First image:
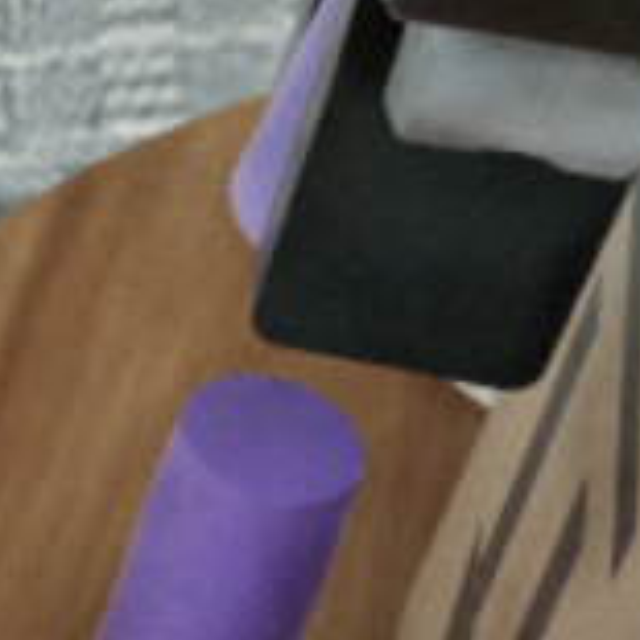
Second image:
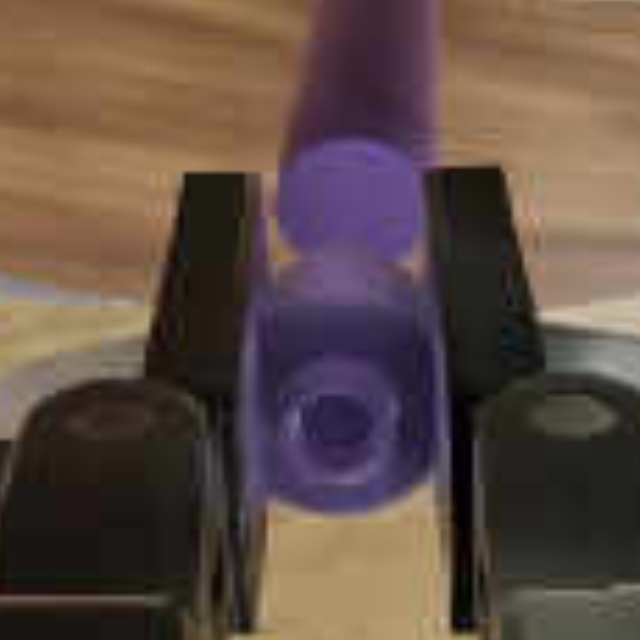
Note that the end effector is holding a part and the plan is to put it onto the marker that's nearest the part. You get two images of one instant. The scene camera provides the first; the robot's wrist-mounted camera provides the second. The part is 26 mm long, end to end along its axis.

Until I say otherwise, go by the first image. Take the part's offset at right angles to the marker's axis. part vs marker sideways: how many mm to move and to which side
2.4 mm, right
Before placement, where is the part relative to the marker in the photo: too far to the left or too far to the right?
It's too far to the left.
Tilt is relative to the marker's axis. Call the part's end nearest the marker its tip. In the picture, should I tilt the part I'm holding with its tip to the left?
No
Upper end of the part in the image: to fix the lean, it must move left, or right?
left
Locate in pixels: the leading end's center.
(319, 229)
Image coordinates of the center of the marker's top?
(273, 437)
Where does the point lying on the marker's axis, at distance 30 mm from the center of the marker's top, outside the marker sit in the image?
(385, 146)
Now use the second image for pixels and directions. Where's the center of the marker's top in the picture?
(353, 208)
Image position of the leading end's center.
(345, 330)
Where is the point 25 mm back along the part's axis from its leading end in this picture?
(340, 426)
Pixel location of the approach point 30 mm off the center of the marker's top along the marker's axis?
(344, 354)
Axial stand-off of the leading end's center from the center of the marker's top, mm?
21.2 mm
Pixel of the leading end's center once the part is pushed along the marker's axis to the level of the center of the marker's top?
(351, 230)
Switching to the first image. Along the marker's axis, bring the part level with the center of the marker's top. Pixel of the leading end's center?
(245, 428)
